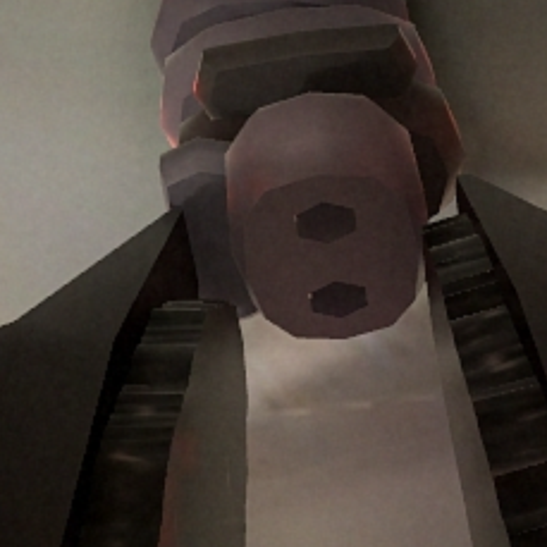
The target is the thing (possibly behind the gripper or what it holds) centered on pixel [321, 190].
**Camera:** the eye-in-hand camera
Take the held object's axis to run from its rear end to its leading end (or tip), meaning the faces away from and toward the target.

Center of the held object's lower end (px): (323, 181)
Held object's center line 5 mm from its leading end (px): (329, 236)
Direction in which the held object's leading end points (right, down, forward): [-0.07, -0.70, 0.71]
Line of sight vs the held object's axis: 51°
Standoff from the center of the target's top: 2.6 mm
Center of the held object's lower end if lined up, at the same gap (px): (324, 212)
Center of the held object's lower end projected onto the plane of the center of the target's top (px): (321, 159)
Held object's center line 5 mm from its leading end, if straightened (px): (329, 225)

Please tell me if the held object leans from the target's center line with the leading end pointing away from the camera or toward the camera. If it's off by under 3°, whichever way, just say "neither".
Toward

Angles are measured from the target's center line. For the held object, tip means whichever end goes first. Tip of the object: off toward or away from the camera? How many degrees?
Toward, 13°

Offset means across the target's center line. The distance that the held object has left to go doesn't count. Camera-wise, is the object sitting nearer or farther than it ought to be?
nearer

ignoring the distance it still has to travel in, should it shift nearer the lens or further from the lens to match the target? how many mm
further from the lens, 2.9 mm
